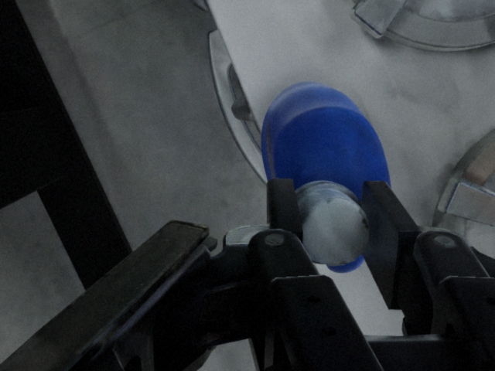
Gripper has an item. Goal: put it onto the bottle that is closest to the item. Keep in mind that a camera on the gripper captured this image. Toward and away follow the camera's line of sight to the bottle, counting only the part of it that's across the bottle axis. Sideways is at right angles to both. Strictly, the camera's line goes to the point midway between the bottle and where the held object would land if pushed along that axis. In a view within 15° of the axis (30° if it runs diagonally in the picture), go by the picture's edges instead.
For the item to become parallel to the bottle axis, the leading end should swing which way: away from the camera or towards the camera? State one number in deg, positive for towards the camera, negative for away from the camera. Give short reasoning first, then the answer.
Leading end at (320, 220)
20 mm back along its center line: (333, 229)
If it were straight, that would be at (327, 238)
The difference has a component of 5.2 px towards the camera
At about 3.42 px/mm, that's 5.2 / 3.42 = 1.5 mm
Its tail end leans asin(1.5 / 20) = 4° that way, so its leading end points away from the camera
=> +4

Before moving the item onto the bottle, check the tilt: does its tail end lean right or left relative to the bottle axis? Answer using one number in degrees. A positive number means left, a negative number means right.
-7

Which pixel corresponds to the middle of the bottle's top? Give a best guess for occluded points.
(342, 206)

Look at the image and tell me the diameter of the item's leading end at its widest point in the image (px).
80 px

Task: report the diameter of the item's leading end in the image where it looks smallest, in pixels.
78 px

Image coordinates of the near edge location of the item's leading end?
(303, 184)

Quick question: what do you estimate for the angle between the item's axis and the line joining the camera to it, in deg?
13°

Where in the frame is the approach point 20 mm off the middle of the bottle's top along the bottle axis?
(351, 222)

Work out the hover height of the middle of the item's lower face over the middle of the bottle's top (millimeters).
5.8 mm

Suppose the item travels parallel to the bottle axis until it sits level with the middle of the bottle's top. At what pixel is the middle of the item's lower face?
(319, 215)
